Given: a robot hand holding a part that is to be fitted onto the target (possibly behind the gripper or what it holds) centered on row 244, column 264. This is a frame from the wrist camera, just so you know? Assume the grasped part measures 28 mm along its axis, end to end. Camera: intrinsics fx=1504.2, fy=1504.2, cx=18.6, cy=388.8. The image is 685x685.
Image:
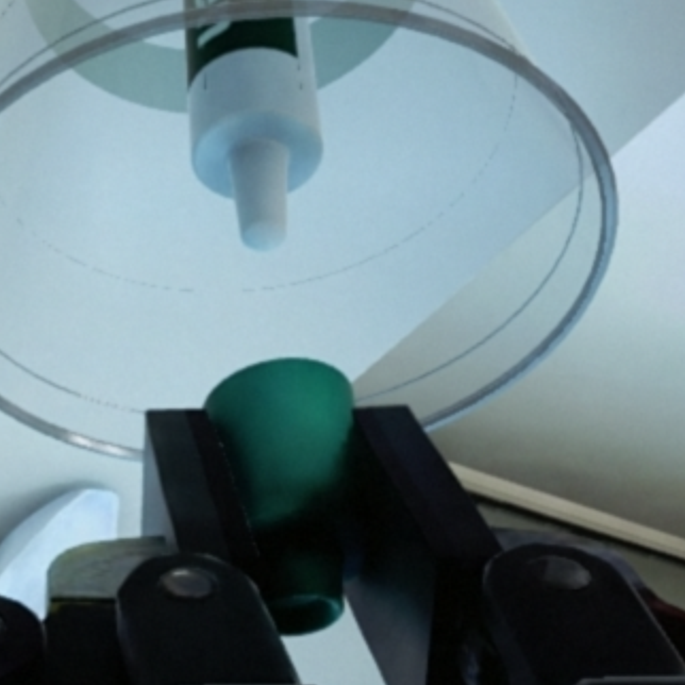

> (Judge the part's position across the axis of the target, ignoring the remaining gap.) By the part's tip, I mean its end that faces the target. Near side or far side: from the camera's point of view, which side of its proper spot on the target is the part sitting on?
Near side
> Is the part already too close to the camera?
Yes
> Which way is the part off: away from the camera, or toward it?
toward
